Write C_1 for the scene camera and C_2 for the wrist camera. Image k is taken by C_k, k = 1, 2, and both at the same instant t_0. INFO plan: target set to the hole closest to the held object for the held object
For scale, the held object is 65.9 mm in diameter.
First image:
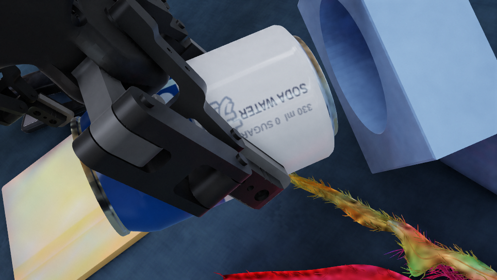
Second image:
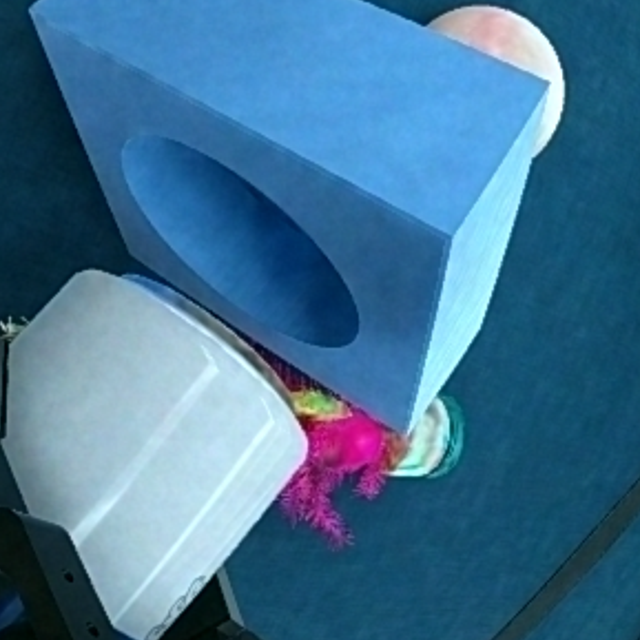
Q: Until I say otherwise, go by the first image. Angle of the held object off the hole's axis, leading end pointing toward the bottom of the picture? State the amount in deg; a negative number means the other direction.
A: 0
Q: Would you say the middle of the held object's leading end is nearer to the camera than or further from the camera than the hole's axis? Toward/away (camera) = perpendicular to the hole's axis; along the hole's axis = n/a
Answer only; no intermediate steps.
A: nearer
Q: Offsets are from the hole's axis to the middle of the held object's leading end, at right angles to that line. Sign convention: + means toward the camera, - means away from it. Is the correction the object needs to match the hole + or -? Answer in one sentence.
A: The correction is -.
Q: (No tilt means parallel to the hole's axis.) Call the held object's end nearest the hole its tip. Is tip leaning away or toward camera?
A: away
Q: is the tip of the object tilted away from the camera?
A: yes
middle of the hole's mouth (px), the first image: (351, 66)
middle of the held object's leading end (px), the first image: (314, 85)
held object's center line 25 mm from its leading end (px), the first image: (265, 106)
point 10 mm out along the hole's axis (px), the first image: (332, 74)
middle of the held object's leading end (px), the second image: (207, 346)
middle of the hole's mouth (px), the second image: (233, 248)
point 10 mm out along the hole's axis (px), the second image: (206, 278)
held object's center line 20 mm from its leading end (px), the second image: (150, 413)
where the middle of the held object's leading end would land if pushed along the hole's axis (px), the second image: (268, 275)
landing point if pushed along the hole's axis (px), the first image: (358, 67)
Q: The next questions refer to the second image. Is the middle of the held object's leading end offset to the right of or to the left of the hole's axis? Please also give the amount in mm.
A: 10.4 mm right
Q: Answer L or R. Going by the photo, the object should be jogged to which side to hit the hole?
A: L
